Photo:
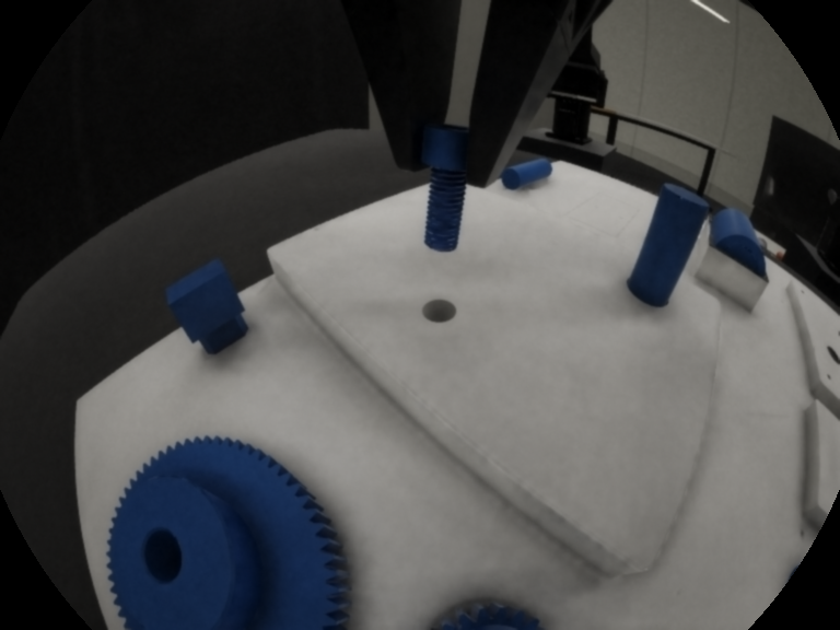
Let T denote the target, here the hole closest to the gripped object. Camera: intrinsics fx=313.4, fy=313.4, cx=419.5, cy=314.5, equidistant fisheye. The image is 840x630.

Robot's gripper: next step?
Tilt the gripped object's top 6 deg left and 2 deg towards the camera, pivoting on its bottom. Shift the gripped object 4.8 mm towards the camera. Then slide it straight in.
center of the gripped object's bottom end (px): (440, 244)
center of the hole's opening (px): (439, 310)
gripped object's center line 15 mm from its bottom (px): (447, 186)
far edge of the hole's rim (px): (439, 299)
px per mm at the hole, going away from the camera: 2.5
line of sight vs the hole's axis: 48 deg
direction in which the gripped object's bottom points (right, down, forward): [-0.07, 0.76, 0.65]
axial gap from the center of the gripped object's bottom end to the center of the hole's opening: 17.2 mm
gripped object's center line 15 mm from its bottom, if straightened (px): (440, 186)
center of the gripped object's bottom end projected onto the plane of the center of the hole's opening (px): (440, 298)
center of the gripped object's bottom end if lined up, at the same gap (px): (439, 254)
